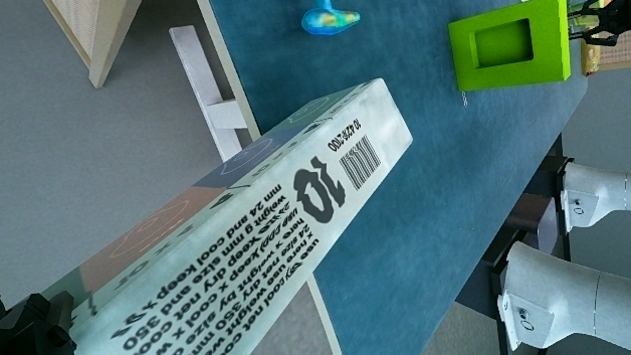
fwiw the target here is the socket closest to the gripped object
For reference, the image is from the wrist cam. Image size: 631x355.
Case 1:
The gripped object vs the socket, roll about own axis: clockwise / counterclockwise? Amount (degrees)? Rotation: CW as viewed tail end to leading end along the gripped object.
6 degrees counterclockwise
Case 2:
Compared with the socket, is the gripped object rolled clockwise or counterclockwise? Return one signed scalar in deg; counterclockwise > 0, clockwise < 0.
6
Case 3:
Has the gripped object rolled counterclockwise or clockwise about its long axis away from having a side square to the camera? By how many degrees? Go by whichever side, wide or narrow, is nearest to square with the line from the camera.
22 degrees clockwise
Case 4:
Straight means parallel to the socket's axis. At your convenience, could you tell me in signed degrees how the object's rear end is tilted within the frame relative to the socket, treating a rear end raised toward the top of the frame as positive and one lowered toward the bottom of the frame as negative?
-12°
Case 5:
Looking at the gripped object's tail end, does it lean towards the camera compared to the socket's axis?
yes
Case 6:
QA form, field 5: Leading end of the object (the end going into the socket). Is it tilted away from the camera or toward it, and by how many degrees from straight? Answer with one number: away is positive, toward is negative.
3°
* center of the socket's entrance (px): (499, 45)
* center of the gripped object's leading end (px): (360, 118)
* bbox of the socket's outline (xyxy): [468, 17, 533, 69]
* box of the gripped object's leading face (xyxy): [314, 75, 414, 149]
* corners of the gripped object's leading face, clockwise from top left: (314, 99), (385, 75), (414, 139), (342, 149)
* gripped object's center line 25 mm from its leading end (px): (341, 135)
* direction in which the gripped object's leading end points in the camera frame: [0.55, -0.54, 0.64]
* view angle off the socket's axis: 21 degrees
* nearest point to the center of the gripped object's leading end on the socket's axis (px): (357, 113)
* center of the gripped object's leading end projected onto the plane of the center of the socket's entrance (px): (501, 48)
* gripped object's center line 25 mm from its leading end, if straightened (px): (336, 130)
